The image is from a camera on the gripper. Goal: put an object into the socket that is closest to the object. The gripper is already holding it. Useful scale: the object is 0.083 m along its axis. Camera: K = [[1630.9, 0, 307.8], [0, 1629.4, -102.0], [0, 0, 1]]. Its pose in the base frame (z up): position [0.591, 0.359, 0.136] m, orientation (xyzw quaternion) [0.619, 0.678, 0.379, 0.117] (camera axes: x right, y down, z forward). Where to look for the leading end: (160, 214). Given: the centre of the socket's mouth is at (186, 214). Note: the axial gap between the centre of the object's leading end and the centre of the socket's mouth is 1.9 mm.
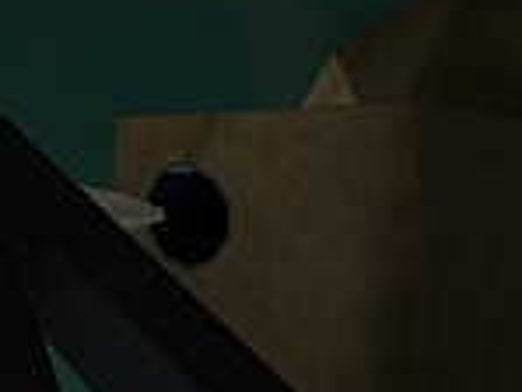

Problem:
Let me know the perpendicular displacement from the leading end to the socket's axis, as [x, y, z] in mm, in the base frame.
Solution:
[-0.9, 1.0, 0.8]
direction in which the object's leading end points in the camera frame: [0.50, 0.19, 0.84]
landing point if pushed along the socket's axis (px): (172, 214)

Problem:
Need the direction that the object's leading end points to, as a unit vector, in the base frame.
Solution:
[0.57, 0.77, -0.29]
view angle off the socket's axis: 32.6°

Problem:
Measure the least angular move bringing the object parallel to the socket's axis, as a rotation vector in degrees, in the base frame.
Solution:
[-2, 1, -1]

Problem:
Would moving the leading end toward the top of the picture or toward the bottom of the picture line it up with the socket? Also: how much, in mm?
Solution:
0 mm

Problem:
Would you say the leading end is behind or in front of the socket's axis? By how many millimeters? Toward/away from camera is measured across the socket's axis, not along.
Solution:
behind, 2 mm
